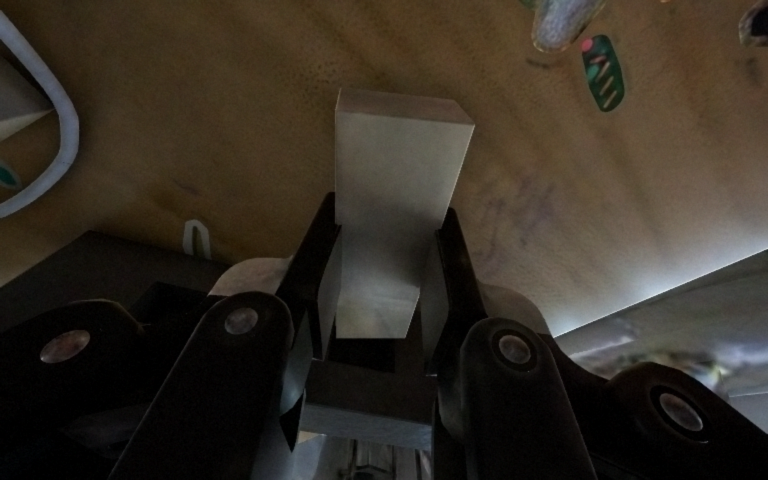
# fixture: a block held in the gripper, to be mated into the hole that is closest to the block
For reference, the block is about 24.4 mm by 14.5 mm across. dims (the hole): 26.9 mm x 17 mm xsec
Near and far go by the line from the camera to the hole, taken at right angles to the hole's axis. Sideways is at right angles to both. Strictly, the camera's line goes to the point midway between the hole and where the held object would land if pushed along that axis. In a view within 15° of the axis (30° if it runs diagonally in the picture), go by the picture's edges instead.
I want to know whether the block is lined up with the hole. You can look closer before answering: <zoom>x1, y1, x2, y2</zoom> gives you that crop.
<zoom>150, 20, 560, 430</zoom>
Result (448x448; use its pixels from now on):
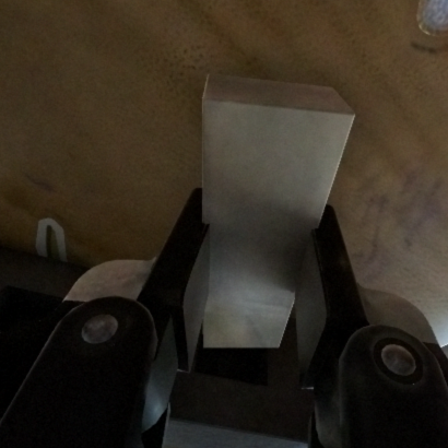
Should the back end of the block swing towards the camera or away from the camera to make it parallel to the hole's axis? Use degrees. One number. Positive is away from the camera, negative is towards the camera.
7
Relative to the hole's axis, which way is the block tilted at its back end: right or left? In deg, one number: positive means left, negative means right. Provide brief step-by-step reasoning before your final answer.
Leading end at (241, 328)
50 mm back along its center line: (259, 207)
If it were straight, that would be at (301, 208)
The difference has a component of 36.3 px left
At about 4.29 px/mm, that's 36.3 / 4.29 = 8.5 mm
Its back end leans asin(8.5 / 50) = 10° that way, so its leading end points right
=> 10
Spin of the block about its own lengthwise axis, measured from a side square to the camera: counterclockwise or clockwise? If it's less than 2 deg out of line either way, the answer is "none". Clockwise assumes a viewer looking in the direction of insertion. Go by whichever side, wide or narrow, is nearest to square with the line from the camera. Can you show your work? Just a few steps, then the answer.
Across its leading end, its midline runs from (204, 328) to (276, 328)
Square to the camera, that would run from (205, 322) to (276, 333)
So it's rolled about 9° counterclockwise
=> counterclockwise
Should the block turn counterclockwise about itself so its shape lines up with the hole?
no
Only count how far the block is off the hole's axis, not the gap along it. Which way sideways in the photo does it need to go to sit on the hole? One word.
right
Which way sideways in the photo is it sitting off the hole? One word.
left
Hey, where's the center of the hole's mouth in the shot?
(233, 356)
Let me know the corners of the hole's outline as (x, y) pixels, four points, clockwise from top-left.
(202, 329), (267, 344), (267, 386), (193, 371)
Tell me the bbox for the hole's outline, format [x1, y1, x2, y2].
[193, 329, 267, 386]
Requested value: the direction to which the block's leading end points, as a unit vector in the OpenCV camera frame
[-0.11, 0.74, 0.66]
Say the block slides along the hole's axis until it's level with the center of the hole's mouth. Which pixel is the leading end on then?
(227, 355)
